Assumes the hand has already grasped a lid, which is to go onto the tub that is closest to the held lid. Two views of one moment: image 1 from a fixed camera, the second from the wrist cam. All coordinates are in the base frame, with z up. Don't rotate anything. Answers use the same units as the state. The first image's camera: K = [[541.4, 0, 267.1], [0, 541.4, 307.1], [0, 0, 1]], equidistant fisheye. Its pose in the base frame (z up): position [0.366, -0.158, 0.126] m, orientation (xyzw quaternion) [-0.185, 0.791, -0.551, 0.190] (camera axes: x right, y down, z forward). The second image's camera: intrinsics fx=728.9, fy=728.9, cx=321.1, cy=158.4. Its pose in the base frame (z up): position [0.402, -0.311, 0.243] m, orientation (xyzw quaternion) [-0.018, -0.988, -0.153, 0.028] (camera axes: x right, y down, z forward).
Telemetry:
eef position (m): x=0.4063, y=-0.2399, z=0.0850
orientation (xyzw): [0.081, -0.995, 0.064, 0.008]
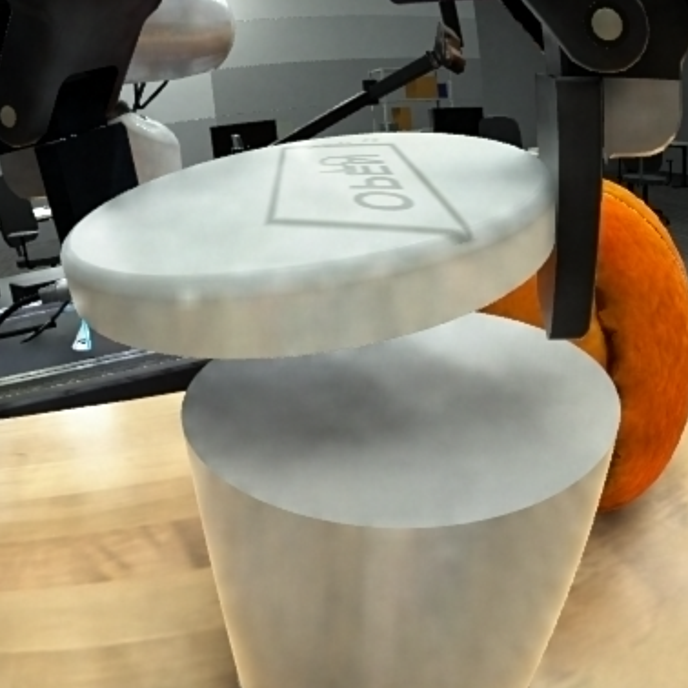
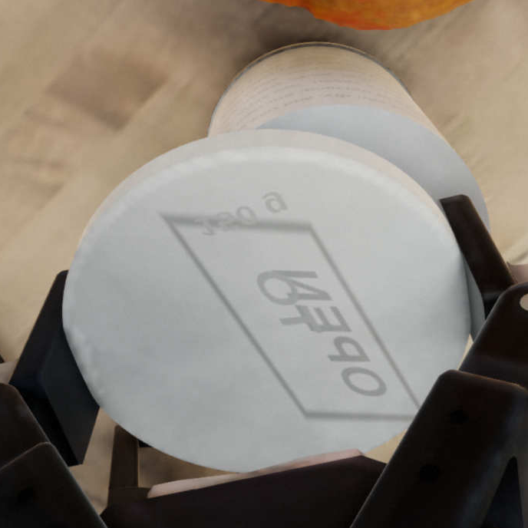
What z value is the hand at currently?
0.0850 m
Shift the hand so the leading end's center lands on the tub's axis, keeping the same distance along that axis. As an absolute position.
x=0.3904, y=-0.2388, z=0.0850
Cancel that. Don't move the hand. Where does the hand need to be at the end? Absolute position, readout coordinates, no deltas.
x=0.4063, y=-0.2399, z=0.0850
